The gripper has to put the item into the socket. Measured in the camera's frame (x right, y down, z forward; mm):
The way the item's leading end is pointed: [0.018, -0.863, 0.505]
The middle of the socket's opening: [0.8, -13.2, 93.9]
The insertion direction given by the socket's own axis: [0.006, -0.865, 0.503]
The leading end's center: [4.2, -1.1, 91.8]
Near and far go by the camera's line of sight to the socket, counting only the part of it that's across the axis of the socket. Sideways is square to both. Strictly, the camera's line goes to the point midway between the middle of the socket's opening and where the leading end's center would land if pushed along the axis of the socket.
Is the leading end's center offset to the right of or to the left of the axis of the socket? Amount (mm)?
3.3 mm right
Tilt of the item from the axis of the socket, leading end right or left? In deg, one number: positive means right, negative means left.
1
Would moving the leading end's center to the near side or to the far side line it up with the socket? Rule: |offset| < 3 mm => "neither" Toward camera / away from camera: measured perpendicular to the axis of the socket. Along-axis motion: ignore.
near side
